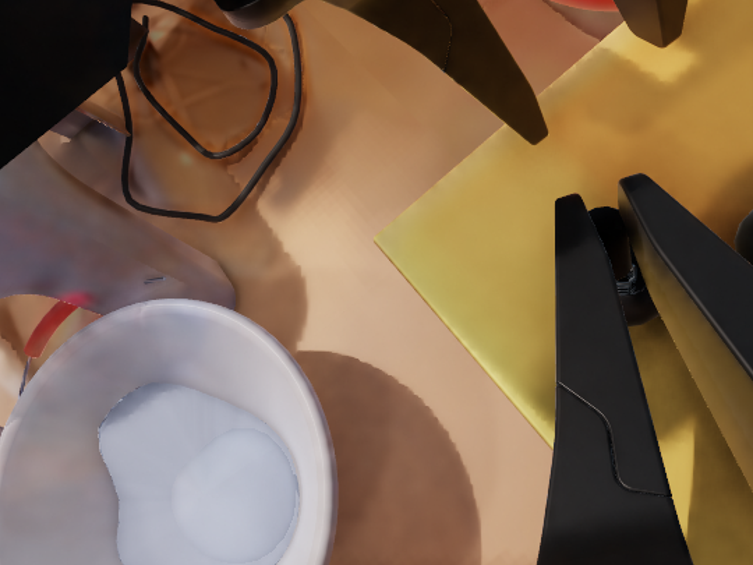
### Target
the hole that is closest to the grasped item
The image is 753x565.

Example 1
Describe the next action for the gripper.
Tilt the grasped item's tail end 4 degrees right and 22 degrees toward the camera, pivoting on its bottom. Shift the grasped item 2.4 mm right and 0.6 mm away from the camera. Then slide it straight in.
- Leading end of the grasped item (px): (609, 266)
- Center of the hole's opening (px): (623, 270)
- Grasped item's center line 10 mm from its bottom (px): (603, 231)
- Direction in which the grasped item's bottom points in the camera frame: [0.36, 0.64, 0.68]
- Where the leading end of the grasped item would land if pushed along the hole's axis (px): (609, 273)
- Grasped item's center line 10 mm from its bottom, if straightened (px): (608, 250)
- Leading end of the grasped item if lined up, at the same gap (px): (623, 263)
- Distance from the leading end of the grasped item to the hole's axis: 2.5 mm
